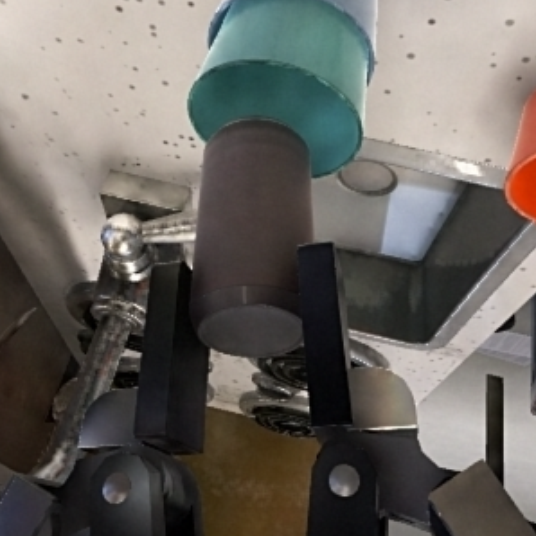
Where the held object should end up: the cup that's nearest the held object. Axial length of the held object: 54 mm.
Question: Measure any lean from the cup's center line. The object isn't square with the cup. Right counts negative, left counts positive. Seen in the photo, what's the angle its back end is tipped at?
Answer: -11°
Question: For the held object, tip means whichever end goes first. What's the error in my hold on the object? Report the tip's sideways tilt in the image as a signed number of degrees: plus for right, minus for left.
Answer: -11°
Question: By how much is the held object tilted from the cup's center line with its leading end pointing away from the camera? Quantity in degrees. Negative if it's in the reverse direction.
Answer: 9
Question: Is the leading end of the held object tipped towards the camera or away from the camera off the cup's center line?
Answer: away
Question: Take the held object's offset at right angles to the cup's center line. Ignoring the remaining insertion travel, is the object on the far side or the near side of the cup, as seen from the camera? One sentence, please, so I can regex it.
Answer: It is on the far side.
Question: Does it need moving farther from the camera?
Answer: No.
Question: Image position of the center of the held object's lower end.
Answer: (257,148)
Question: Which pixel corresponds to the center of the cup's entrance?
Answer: (273,125)
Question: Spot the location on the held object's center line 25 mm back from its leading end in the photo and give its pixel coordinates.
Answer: (255,224)
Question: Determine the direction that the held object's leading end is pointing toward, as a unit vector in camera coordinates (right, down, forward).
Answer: [0.00, -0.78, 0.63]
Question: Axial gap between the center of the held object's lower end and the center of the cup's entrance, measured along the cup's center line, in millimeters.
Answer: 7.9 mm
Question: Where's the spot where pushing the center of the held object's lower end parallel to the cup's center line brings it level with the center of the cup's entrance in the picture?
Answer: (263,125)
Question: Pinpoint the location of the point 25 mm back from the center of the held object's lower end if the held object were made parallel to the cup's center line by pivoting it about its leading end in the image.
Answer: (234,229)
